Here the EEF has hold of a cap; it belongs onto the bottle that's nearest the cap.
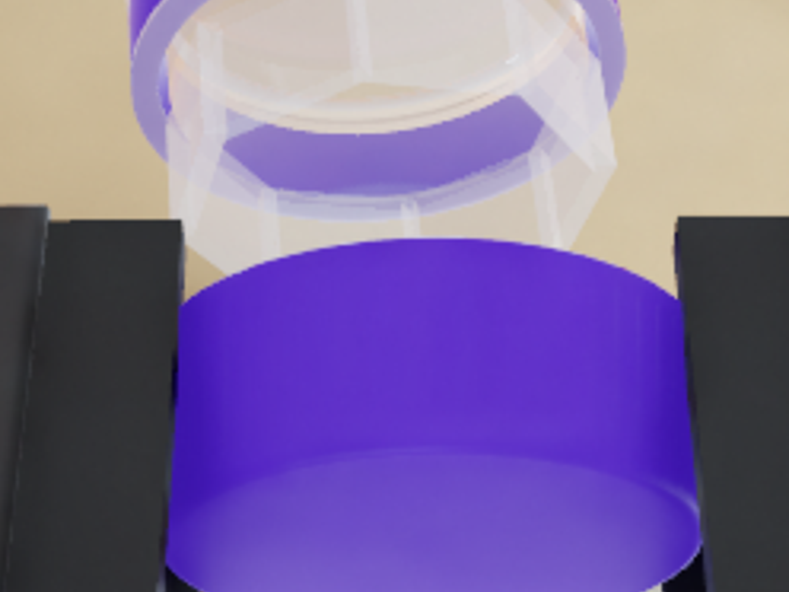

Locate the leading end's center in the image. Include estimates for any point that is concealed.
[430, 362]

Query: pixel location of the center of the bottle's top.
[393, 199]

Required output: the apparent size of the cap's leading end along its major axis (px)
556 px

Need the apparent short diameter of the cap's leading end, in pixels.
231 px

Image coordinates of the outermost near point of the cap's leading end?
[415, 234]

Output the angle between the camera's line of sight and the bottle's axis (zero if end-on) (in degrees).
56.2°

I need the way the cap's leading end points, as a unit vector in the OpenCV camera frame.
[-0.03, -0.89, 0.46]

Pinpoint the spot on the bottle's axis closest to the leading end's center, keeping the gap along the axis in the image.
[409, 355]

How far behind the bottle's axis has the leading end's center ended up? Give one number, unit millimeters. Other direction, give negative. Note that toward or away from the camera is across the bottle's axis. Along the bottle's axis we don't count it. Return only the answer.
1

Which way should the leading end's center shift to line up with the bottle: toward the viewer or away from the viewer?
Toward

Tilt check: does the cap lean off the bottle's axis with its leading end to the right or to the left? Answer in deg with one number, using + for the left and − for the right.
-4.9

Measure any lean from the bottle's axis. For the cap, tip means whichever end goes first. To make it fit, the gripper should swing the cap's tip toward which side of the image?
Left

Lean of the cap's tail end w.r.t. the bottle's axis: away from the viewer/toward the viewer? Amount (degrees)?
Away, 5.3°

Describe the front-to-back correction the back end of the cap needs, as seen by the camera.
Leaning toward the camera
